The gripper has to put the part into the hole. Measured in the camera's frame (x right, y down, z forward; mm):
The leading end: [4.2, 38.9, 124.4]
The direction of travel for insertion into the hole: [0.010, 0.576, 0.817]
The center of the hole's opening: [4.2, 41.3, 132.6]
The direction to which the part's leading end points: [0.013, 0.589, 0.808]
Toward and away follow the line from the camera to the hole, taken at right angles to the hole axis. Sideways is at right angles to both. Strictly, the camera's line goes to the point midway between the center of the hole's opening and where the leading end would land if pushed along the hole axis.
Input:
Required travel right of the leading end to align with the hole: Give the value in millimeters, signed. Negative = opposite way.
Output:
0
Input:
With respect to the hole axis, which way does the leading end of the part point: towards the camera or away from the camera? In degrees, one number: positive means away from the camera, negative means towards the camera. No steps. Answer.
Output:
-1
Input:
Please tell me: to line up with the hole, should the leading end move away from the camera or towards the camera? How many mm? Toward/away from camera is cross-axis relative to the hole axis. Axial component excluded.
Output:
3 mm away
